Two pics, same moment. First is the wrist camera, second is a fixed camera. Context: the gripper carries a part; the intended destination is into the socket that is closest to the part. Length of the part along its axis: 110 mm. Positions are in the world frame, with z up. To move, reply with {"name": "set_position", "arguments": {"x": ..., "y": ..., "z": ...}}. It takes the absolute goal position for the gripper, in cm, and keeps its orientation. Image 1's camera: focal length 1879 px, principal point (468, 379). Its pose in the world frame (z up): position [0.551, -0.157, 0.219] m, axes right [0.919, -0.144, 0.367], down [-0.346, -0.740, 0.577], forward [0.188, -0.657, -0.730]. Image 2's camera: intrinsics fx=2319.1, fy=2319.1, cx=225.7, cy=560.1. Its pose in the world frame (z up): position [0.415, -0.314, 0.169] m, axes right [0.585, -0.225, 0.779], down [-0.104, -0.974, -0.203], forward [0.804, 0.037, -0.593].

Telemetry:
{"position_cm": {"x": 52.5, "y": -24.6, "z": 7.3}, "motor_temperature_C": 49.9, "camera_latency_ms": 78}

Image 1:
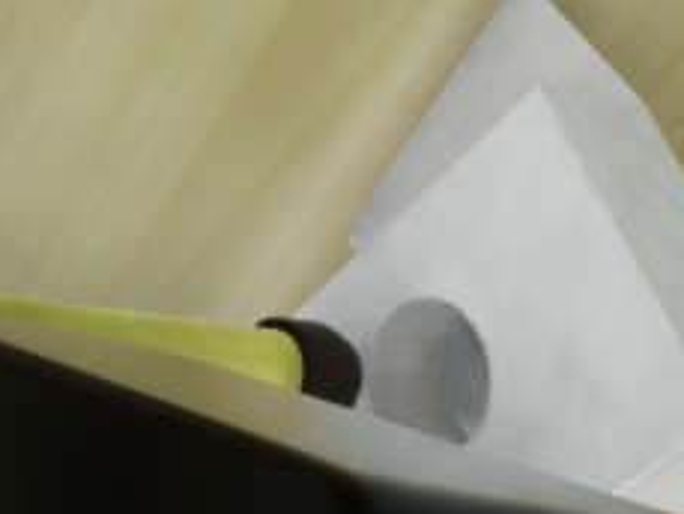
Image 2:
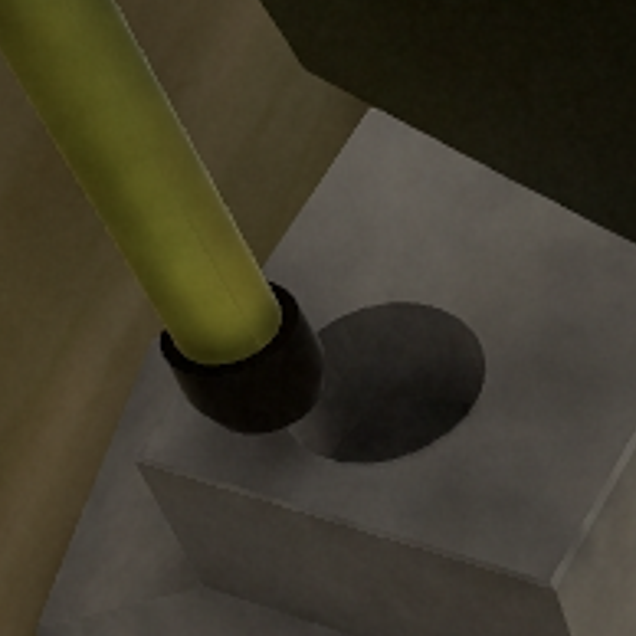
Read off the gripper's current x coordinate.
52.5
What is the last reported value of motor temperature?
49.9 C
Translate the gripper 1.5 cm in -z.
{"name": "set_position", "arguments": {"x": 52.5, "y": -24.6, "z": 5.8}}
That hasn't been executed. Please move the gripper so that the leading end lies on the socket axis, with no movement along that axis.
{"name": "set_position", "arguments": {"x": 53.1, "y": -24.3, "z": 8.0}}
